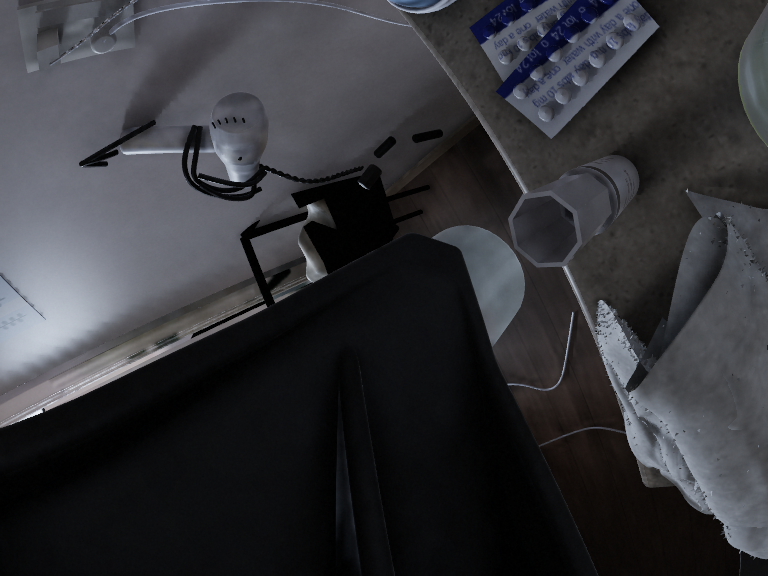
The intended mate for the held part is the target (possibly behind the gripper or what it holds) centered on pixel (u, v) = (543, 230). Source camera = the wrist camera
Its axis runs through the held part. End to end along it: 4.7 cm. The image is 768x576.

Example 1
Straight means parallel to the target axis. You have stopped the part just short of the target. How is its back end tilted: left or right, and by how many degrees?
Right, 7°
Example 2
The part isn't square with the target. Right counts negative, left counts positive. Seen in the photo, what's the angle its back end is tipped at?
-7°
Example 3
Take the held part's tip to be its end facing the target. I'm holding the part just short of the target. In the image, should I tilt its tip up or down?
Down
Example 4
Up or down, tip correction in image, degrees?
Down 3°
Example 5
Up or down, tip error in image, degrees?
Up 3°
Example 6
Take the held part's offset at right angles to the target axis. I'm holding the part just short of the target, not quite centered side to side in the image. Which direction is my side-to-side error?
Leftward.
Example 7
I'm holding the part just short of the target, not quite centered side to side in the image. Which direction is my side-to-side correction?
Rightward.
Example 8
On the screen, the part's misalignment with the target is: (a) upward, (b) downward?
(b) downward
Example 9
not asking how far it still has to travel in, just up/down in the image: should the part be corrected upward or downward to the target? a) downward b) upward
b
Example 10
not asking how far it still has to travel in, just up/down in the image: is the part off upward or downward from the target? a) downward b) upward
a
